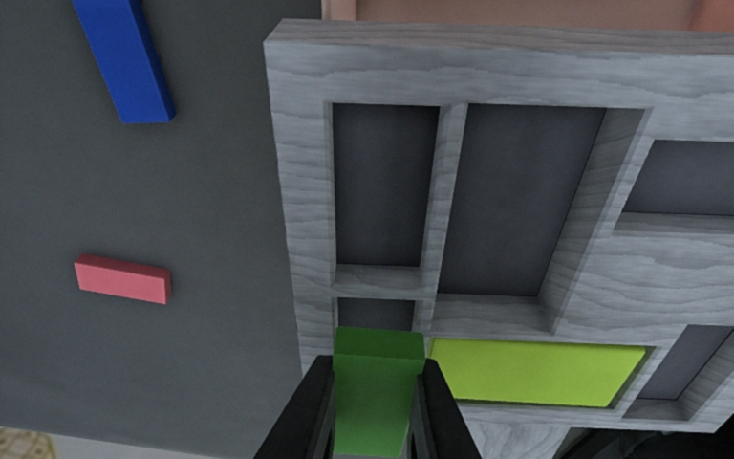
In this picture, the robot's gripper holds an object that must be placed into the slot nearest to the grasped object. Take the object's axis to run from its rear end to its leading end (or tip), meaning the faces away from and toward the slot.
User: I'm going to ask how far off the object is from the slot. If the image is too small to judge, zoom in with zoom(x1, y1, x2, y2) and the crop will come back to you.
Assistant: zoom(220, 129, 550, 459)
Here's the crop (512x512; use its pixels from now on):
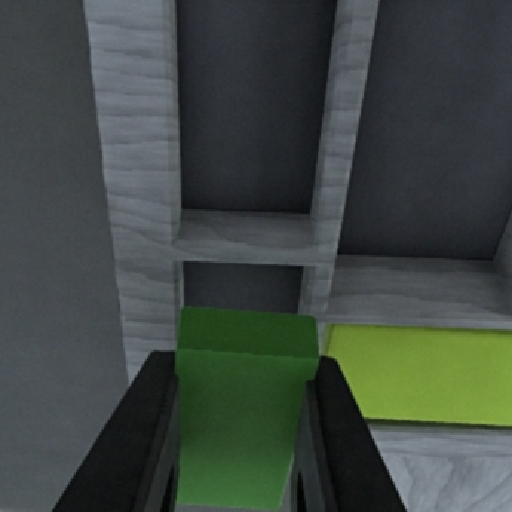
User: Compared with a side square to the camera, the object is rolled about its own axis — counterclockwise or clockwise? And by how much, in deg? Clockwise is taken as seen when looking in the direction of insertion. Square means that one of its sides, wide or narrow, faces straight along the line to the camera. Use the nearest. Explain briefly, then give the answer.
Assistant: Across its leading end, its midline runs from x=176, y=391 to x=295, y=400
Square to the camera, that would run from x=176, y=394 to x=296, y=398
So it's rolled about 4° clockwise
=> clockwise, 4°
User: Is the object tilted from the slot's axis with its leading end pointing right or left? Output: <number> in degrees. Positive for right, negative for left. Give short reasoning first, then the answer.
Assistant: Leading end at x=236, y=396
10 mm back along its center line: x=234, y=457
If it were straight, that would be at x=234, y=456
The difference has a component of 0.0 px left
At about 6.82 px/mm, that's 0.0 / 6.82 = 0.0 mm
Its rear end leans asin(0.0 / 10) = 0° that way
=> 0
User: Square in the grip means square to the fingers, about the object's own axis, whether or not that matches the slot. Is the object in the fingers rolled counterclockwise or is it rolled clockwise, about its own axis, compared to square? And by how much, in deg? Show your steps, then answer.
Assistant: Across its leading end, its midline runs from x=176, y=391 to x=295, y=400
Square in the fingers, that would run from x=176, y=393 to x=296, y=398
So it's rolled about 2° clockwise
=> clockwise, 2°
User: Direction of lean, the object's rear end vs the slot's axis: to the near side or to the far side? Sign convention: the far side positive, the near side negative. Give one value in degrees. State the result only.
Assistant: 0
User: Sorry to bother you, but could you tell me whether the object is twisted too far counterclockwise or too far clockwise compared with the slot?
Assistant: Clockwise
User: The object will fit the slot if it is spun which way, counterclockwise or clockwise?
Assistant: counterclockwise
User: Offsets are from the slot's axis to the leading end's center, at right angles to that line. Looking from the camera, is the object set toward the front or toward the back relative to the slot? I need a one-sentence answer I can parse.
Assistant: It is set toward the front.
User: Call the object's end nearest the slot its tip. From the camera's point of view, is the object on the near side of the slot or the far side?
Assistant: The near side.
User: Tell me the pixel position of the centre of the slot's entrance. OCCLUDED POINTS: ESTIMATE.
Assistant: x=239, y=354
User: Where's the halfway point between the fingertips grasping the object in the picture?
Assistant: x=241, y=377
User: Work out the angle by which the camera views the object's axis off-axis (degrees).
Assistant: 57°
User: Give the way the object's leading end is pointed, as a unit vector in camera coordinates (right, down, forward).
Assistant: [0.03, -0.61, 0.79]
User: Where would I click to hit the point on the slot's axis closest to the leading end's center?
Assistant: x=238, y=421
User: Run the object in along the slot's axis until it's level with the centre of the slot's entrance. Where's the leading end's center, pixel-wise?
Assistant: x=237, y=328
